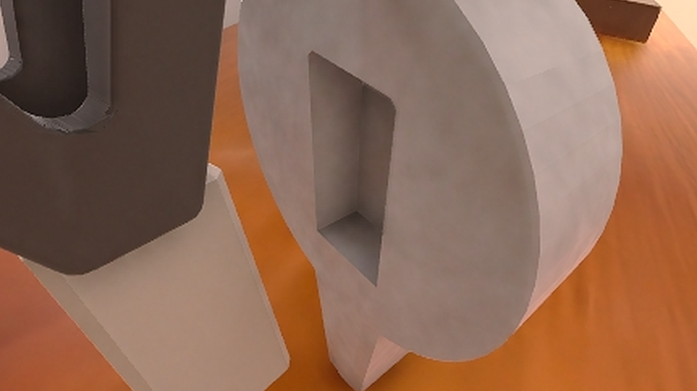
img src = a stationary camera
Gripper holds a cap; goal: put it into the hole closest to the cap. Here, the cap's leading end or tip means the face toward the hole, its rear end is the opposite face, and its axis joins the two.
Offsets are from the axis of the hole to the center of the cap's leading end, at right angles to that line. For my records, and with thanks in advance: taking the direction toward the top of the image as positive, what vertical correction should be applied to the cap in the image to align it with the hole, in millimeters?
+3.5 mm

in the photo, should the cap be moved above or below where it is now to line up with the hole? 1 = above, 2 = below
1

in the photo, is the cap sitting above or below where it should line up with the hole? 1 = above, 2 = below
2

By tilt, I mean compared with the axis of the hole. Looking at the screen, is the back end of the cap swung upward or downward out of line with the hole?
downward

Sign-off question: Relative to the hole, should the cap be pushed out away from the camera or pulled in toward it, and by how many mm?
In toward the camera, 4.6 mm

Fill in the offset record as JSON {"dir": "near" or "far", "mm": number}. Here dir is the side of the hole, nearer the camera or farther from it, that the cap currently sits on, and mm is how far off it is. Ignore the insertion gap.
{"dir": "far", "mm": 4.6}

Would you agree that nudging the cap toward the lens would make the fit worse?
No

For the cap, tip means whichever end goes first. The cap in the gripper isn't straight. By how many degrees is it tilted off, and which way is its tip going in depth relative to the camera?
5°, tip away from the camera
